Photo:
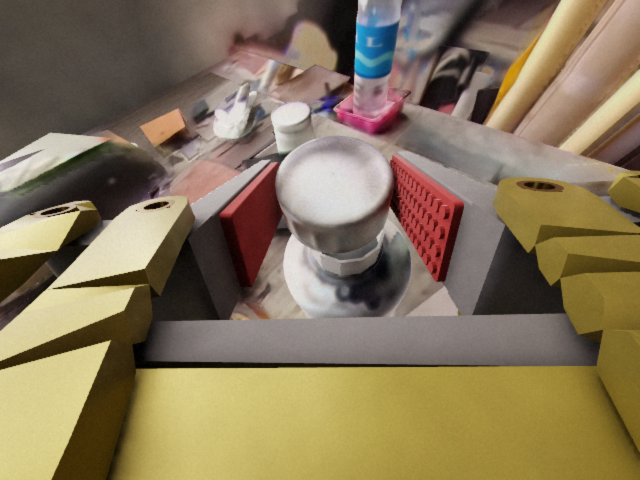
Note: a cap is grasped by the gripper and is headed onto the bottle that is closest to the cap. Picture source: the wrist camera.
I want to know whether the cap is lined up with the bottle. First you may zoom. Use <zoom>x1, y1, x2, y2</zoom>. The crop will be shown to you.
<zoom>230, 140, 400, 310</zoom>
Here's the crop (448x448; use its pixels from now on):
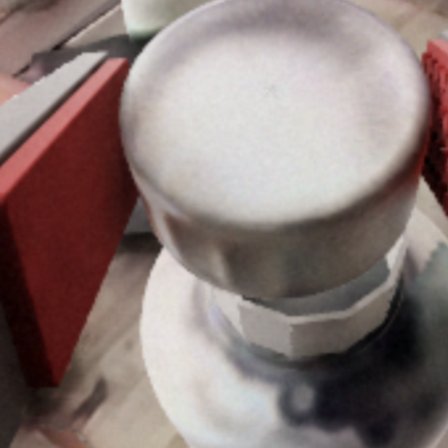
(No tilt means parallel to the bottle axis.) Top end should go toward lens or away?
away
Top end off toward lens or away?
toward
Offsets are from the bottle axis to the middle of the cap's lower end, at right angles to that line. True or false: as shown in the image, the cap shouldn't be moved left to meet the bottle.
True
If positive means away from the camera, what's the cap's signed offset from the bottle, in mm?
-1.0 mm
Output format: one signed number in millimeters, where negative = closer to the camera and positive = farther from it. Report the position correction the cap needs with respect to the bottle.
1.0
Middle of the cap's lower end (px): (277, 177)
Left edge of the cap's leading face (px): (145, 180)
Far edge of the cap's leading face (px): (276, 75)
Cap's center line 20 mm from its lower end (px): (275, 100)
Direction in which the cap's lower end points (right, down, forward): [0.08, 0.45, 0.89]
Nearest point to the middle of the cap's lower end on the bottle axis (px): (304, 171)
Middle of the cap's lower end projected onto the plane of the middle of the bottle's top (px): (281, 236)
